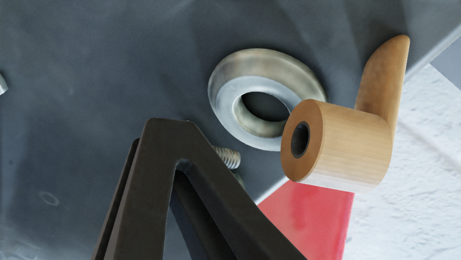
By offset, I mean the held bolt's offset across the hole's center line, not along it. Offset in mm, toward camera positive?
-22 mm
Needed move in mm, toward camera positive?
22 mm
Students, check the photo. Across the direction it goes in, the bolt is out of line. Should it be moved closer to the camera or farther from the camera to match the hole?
Closer
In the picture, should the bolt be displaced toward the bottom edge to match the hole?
No
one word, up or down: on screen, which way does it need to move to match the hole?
up
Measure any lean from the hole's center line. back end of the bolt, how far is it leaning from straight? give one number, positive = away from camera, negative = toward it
-5°
